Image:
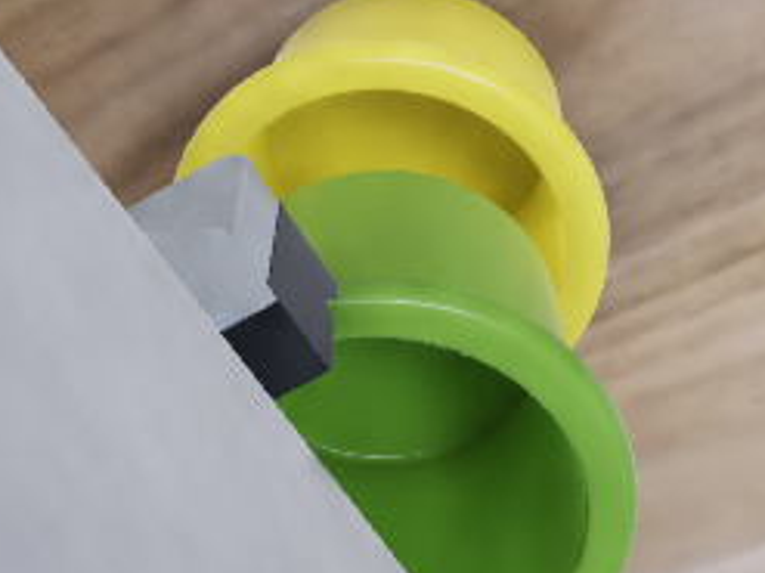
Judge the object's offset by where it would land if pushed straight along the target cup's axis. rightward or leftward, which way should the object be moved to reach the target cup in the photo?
leftward

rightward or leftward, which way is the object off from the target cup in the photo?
rightward

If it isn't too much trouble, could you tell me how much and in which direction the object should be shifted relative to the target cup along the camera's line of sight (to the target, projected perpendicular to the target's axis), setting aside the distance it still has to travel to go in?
1 mm away from the camera

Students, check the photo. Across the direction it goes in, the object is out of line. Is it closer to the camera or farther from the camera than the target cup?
Closer

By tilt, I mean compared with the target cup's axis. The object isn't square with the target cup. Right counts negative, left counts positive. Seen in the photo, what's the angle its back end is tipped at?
-3°

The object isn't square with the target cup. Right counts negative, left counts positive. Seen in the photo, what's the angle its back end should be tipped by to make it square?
3°

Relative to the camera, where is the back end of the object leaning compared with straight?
Toward the camera

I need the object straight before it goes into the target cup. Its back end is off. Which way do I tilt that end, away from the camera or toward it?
Away from the camera.
